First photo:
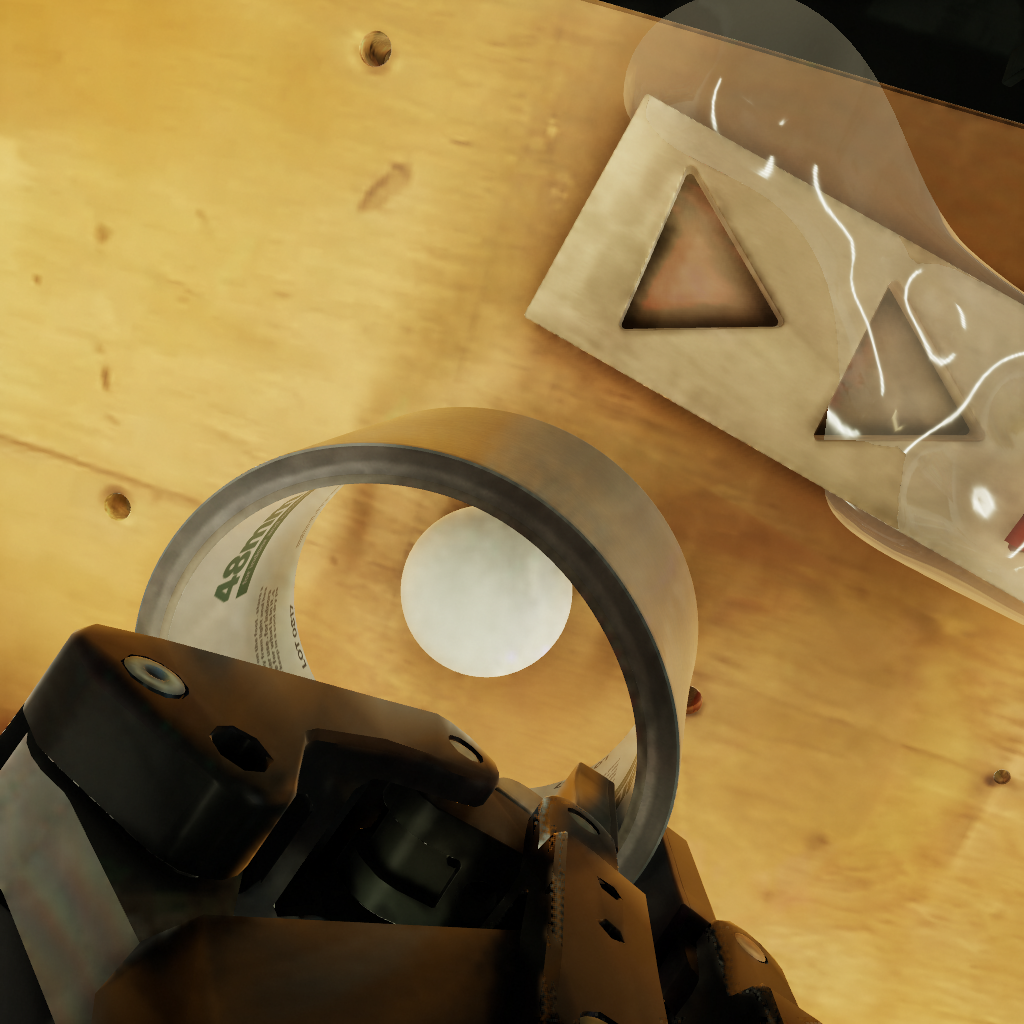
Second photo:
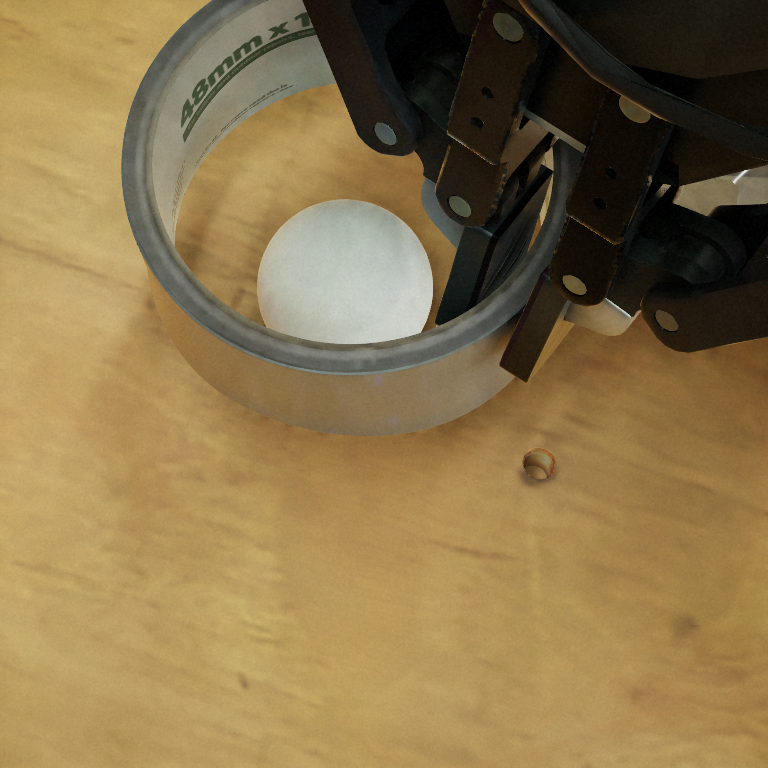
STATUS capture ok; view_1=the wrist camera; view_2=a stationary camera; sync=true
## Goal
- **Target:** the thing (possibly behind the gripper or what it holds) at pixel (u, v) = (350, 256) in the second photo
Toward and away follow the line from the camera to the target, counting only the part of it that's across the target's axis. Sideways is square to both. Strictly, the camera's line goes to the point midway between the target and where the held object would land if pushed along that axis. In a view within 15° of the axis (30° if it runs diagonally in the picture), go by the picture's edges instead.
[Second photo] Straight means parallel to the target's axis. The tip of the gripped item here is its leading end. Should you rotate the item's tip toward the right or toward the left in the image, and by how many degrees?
Toward the left, 5.7°

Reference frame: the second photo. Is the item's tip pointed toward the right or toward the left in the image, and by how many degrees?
Toward the right, 5.7°

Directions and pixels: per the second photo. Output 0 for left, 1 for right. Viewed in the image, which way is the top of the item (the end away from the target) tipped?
0

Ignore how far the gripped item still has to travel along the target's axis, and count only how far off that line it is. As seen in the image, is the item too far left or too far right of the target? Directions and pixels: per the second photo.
Too far right

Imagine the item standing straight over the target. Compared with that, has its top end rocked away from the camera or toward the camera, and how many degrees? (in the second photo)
Toward the camera, 1.9 degrees.

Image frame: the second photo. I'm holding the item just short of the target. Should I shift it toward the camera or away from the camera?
I should shift it toward the camera.
